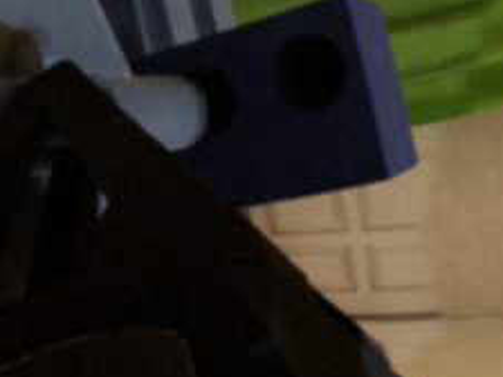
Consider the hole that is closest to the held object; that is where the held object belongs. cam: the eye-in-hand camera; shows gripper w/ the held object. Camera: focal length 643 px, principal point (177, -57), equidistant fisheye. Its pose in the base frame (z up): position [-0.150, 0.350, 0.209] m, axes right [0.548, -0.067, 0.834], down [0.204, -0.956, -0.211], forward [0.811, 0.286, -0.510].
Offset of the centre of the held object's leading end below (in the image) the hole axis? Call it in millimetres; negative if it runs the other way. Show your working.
Leading end at (175, 112), hole at (202, 101)
Gap along the axis ≈ 16.1 mm
Pushed straight in, it lands at (202, 111)
Its miss has a component of 10.7 px toward the bottom of the picture
Scale that way ≈ 3.0 px/mm
Offset = 10.7 / 3.0 = 3.6 mm
Answer: +3.6
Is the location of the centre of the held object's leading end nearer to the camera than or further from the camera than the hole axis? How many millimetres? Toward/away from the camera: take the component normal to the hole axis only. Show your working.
Leading end at (175, 112), hole at (202, 101)
Gap along the axis ≈ 16.1 mm
Pushed straight in, it lands at (202, 111)
Its miss has a component of 0.0 px nearer to the camera
Scale that way ≈ 2.6 px/mm
Offset = 0.0 / 2.6 = 0.0 mm
Answer: 0.0 mm
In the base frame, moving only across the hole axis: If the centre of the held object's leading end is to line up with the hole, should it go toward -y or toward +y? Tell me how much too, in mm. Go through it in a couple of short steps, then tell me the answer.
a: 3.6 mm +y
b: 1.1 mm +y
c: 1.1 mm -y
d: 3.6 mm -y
Move toward the bottom of the picture ≈ -3.6 mm, along [0.00, -1.00, -0.07]
Move further from the camera ≈ 0.0 mm, along [0.00, 0.07, -1.00]
y: -3.6 × -1.0 + 0.0 × 0.07 = 3.6 mm
Answer: a
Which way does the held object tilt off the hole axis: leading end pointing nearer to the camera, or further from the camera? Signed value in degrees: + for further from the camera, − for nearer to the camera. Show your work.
If it were straight, the held object would be seen about 33° from end-on
It's seen about 33° from end-on
Its back end leans 33 - 33 = 0°
Answer: 0
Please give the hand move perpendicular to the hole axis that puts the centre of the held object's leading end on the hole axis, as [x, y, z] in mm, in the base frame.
[0.0, 3.6, 0.2]
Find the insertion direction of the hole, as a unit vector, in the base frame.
[1.00, 0.00, 0.00]
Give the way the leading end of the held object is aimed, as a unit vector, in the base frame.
[1.00, 0.05, -0.01]
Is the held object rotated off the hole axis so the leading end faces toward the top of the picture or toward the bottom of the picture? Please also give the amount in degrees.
3° up
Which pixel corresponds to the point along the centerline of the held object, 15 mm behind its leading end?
(148, 115)
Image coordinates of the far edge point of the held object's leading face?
(145, 112)
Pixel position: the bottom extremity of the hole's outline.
(203, 137)
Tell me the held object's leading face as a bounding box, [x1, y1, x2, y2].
[145, 76, 208, 149]
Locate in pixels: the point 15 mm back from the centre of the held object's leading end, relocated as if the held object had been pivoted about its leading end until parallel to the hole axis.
(147, 113)
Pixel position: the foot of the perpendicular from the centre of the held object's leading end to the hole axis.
(175, 101)
